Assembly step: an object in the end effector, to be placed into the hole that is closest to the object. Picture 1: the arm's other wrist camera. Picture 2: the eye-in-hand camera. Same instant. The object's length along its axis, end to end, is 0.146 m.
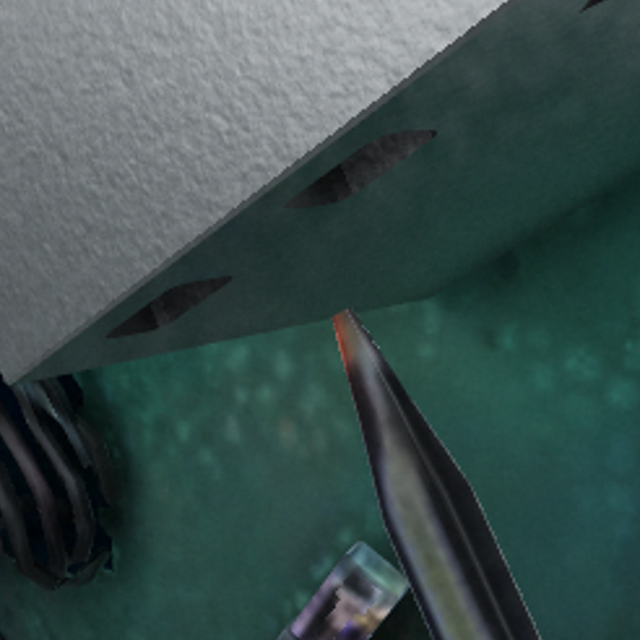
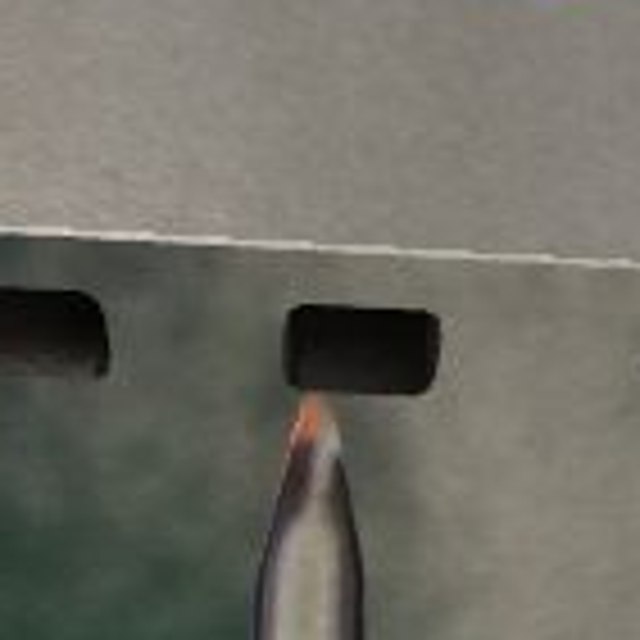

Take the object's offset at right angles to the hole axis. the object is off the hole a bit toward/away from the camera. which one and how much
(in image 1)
toward, 2.1 mm

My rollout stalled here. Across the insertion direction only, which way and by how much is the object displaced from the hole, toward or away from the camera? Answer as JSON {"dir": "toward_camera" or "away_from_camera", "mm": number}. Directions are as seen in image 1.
{"dir": "toward_camera", "mm": 2.1}

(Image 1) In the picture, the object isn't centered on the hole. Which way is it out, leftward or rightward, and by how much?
Leftward, 7.1 mm

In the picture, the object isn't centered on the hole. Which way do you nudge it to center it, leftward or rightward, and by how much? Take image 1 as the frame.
Rightward, 7.1 mm

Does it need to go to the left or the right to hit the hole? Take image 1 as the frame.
right
